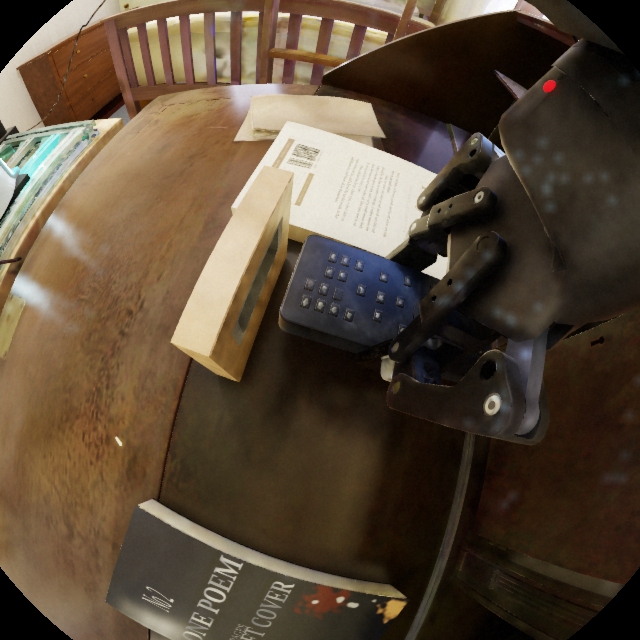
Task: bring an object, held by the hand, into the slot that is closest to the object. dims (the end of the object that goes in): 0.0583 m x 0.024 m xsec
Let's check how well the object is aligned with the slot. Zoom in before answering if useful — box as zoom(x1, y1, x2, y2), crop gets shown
zoom(200, 150, 460, 410)
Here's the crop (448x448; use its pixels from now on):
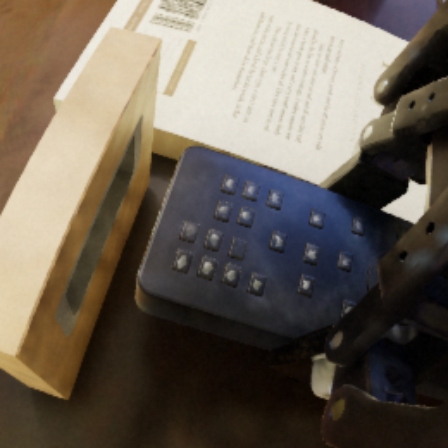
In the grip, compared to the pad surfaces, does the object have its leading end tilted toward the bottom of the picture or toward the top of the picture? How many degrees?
1° down
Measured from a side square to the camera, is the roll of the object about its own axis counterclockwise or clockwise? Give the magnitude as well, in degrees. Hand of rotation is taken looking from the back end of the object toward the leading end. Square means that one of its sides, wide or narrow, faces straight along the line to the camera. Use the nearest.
28° clockwise
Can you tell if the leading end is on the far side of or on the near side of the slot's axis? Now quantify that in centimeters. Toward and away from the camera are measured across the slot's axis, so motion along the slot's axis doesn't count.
Can't tell exactly from this view: probably between 0.4 cm to the far side and 1.6 cm to the far side. I'd look again from closer, or from another side.
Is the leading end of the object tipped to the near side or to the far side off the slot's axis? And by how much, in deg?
1° to the near side
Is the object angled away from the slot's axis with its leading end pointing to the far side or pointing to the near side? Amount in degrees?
1° to the near side
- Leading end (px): (158, 223)
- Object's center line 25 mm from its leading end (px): (228, 245)
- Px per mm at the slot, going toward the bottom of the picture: 3.1
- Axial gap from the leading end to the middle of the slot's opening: 1.6 cm
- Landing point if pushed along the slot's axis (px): (114, 210)
